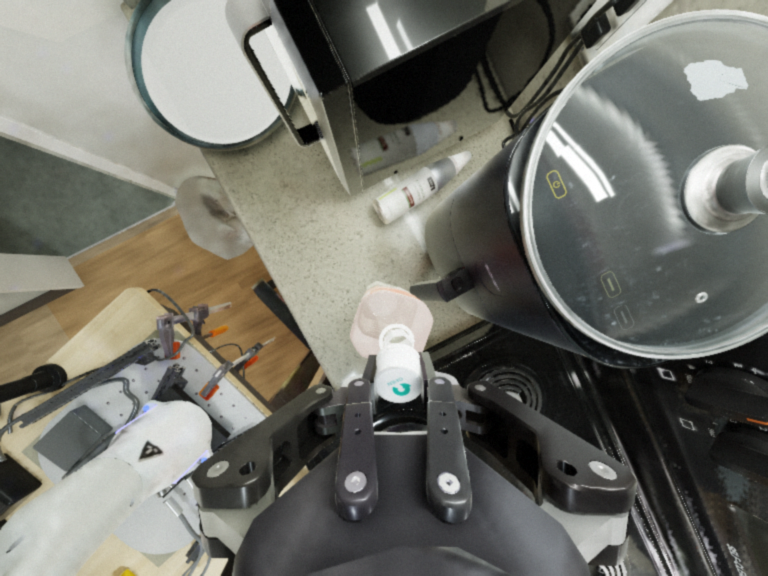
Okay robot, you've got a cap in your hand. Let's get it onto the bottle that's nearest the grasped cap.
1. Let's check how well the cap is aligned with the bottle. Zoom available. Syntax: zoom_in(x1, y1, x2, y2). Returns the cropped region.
zoom_in(340, 300, 440, 400)
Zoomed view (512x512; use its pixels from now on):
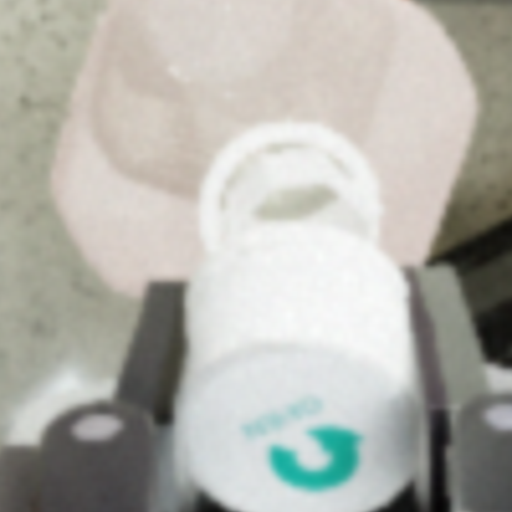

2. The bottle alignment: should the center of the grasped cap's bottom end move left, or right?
right

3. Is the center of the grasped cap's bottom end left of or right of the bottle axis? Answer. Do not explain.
left

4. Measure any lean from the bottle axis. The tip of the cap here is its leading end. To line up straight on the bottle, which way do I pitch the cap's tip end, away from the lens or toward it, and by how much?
Away from the lens, 16°

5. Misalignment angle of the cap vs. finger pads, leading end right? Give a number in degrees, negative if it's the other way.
0

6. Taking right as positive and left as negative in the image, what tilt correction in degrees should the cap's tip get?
-9°

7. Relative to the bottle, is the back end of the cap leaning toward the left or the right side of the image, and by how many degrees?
Toward the left side, 9 degrees

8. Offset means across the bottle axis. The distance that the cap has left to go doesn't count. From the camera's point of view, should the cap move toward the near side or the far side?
Toward the far side.

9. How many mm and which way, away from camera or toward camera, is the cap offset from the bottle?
1.8 mm toward the camera.
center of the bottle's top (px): (304, 248)
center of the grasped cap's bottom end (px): (298, 315)
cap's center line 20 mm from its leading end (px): (302, 427)
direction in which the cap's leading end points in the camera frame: [0.03, -0.37, 0.93]
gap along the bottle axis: 29.0 mm
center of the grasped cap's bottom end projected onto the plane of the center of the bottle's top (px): (279, 245)
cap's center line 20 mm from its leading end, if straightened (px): (316, 381)
